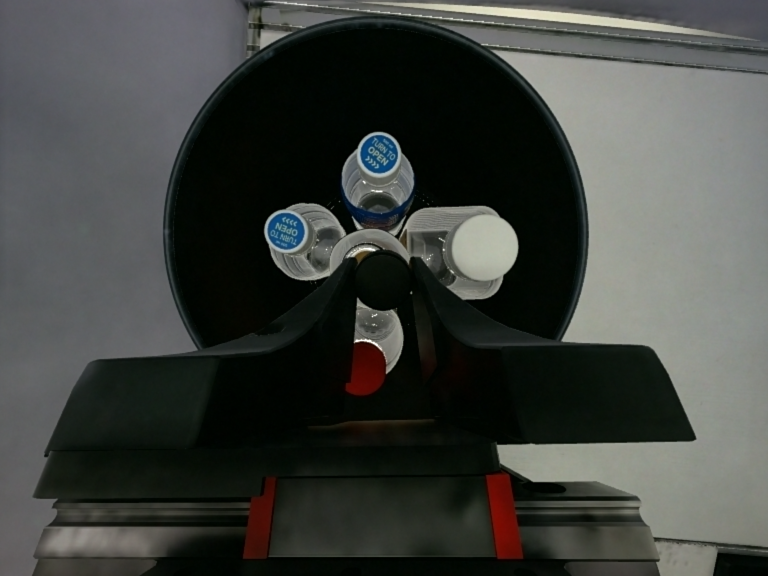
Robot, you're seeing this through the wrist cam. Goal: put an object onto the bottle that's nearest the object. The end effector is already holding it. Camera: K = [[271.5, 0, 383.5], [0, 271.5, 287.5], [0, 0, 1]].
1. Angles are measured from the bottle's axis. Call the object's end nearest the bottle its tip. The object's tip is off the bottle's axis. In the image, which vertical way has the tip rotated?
Up
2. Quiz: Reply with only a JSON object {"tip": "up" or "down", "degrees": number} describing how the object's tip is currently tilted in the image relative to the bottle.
{"tip": "up", "degrees": 11}
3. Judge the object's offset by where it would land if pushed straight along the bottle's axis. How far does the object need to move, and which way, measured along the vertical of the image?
5 mm toward the top
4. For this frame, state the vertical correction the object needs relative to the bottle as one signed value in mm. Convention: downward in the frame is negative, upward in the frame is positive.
+5 mm
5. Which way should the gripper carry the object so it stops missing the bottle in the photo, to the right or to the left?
It should carry it to the left.
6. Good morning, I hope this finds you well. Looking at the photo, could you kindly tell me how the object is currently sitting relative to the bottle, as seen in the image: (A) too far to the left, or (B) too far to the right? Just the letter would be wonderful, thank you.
B
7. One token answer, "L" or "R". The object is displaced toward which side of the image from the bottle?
R
